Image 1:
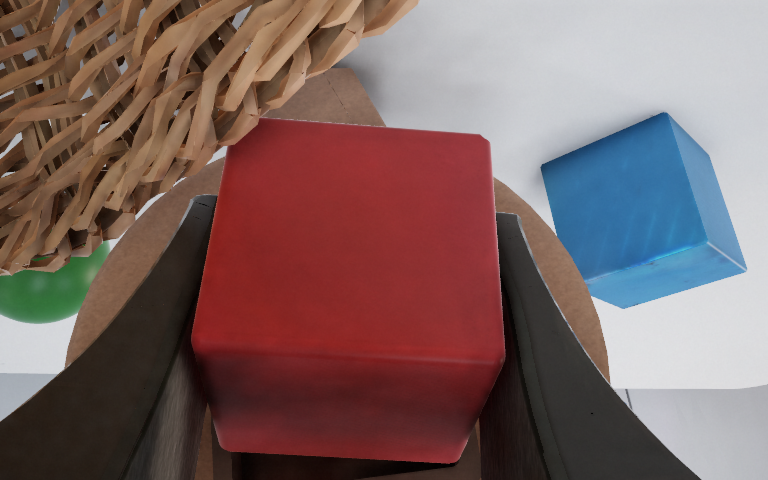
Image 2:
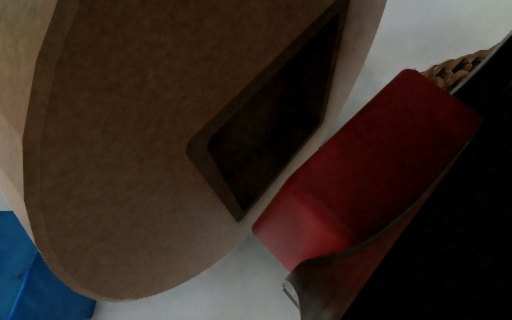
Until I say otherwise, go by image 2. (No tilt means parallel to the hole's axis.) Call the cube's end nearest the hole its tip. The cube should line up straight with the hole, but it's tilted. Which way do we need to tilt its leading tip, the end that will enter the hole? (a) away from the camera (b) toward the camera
a
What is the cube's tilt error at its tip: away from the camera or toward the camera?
The tip is off by 8.1° toward the camera.
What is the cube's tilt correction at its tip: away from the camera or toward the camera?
The tip needs 8.1° away from the camera.
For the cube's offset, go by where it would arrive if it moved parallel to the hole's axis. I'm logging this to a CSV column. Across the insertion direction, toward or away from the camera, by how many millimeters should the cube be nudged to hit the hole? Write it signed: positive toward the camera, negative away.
-1.7
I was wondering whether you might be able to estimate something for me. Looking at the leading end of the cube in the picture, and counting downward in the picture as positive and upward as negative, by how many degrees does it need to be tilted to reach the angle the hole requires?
+10.8°
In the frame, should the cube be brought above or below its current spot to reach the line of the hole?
Above
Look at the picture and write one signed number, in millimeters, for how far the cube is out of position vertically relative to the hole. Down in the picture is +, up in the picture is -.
+2.2 mm
